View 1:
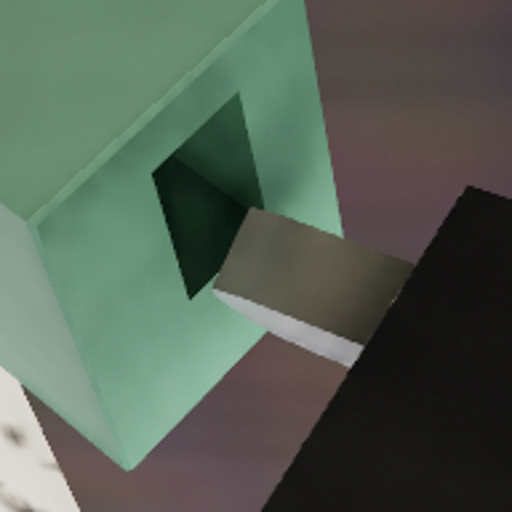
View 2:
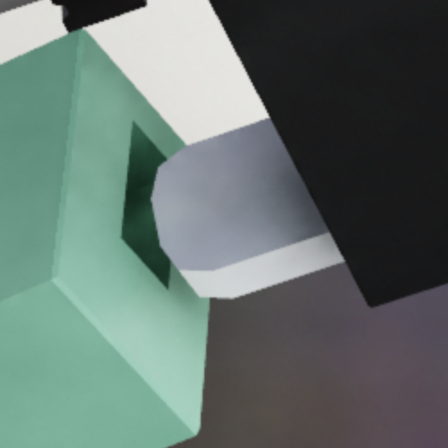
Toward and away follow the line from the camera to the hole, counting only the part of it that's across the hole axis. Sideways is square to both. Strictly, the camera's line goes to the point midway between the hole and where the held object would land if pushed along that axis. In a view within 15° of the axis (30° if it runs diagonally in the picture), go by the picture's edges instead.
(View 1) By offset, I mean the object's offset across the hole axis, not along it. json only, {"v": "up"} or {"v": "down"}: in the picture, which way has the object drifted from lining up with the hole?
{"v": "down"}

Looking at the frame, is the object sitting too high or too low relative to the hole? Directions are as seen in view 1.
Too low

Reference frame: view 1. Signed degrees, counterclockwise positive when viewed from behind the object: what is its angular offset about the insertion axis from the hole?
+19

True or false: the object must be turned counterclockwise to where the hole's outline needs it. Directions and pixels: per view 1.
False

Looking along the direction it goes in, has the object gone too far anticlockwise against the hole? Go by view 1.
Yes

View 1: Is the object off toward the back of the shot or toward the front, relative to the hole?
Toward the back

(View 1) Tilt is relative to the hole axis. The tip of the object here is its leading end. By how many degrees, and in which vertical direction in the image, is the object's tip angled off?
13° down

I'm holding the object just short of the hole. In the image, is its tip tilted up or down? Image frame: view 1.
Down
